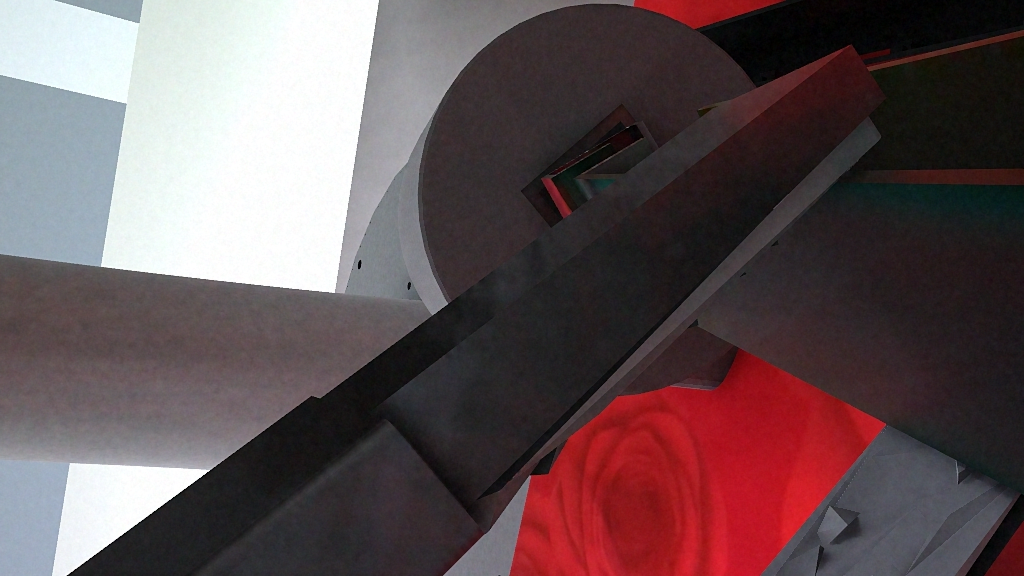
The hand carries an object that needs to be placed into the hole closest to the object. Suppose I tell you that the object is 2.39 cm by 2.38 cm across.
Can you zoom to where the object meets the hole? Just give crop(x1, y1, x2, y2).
crop(470, 60, 790, 380)
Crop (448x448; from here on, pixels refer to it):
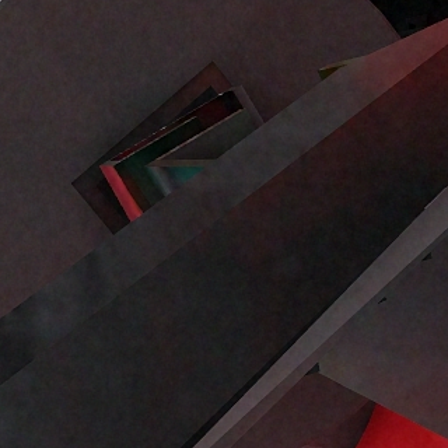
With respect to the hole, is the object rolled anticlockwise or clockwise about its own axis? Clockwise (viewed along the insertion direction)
clockwise
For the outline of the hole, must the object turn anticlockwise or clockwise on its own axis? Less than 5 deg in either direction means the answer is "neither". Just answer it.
anticlockwise
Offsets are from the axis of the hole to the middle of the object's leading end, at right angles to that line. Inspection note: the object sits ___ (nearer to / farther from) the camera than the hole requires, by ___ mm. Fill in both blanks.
Nearer to, 1.6 mm
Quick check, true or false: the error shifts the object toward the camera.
True
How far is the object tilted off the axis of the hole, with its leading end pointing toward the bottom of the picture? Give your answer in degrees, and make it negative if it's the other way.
-5
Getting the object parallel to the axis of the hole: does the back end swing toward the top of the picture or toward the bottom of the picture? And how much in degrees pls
up, 5 deg
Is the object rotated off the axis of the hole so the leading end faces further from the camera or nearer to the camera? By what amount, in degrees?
further, 7 deg
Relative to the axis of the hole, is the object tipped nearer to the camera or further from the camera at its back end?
nearer
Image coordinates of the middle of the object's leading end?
(202,193)
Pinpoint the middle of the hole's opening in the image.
(203,196)
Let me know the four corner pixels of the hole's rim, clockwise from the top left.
(95,185), (210,85), (306,205), (195,306)
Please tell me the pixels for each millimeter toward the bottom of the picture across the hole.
6.3
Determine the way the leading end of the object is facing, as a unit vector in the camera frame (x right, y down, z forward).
[-0.12, -0.13, 0.98]
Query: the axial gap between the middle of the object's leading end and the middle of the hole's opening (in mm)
4.4 mm
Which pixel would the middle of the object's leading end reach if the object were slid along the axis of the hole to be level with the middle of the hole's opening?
(193,196)
